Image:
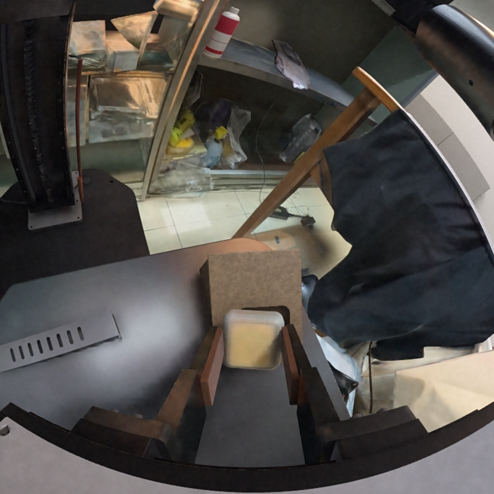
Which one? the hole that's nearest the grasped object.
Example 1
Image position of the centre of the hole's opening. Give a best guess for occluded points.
(264, 331)

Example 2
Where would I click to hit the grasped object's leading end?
(252, 337)

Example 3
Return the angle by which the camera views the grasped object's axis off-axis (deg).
20

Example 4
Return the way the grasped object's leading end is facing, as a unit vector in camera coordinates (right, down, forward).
[0.04, 0.02, 1.00]

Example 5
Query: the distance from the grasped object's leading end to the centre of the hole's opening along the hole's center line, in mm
22.5

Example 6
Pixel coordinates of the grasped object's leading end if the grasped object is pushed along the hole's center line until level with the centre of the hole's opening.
(253, 325)

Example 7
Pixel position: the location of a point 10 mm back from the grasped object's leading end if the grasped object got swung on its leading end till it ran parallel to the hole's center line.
(252, 343)

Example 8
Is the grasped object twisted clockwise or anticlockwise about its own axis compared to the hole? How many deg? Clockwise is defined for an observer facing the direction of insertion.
6° clockwise

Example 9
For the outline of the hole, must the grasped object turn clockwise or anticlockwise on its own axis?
anticlockwise

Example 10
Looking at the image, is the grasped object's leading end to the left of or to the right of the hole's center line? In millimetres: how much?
7.8 mm left

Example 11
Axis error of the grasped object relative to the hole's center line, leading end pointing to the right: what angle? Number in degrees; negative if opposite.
0

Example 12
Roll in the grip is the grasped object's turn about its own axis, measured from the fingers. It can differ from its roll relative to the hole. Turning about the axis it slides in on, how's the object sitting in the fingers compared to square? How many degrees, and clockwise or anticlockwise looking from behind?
6 degrees clockwise

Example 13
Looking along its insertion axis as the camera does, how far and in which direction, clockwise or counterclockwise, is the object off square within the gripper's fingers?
It's 6° clockwise off square in the fingers.

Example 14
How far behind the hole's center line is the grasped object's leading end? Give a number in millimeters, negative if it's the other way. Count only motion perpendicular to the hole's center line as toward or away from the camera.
-4.3
